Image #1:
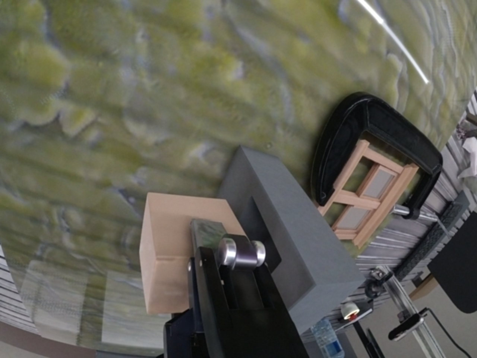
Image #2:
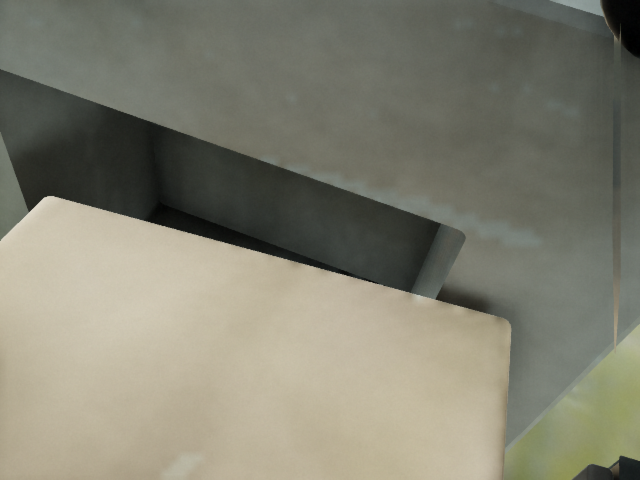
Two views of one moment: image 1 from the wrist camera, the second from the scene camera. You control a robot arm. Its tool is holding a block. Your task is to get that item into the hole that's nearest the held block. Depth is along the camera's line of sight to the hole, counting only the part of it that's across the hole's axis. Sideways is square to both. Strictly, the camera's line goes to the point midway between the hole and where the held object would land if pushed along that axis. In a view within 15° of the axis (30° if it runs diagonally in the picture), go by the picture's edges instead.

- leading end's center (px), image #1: (226, 254)
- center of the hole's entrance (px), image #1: (244, 254)
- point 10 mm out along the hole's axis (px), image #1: (232, 253)
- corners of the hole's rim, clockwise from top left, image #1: (251, 194), (282, 260), (237, 312), (221, 250)
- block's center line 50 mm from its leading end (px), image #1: (160, 254)
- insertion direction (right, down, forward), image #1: [0.89, 0.22, 0.41]
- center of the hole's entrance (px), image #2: (210, 291)
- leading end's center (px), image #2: (259, 386)
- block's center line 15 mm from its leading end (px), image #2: (223, 474)
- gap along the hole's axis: 7.2 mm
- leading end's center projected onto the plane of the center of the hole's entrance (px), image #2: (276, 349)
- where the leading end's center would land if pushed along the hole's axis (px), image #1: (235, 254)
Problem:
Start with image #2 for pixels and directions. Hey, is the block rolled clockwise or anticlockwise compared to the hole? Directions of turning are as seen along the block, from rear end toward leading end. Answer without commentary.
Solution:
anticlockwise
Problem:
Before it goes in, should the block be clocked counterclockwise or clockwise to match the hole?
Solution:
clockwise
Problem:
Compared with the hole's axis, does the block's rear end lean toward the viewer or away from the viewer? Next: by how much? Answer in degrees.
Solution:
toward, 7 degrees
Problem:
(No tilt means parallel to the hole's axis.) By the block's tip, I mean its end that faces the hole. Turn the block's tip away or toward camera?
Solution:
toward
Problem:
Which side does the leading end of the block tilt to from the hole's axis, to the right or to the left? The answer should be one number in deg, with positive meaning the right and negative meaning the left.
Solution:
-1
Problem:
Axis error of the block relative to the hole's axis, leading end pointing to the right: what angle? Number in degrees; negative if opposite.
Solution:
-1
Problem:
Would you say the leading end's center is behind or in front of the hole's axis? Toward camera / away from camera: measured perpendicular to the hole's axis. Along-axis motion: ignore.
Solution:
behind
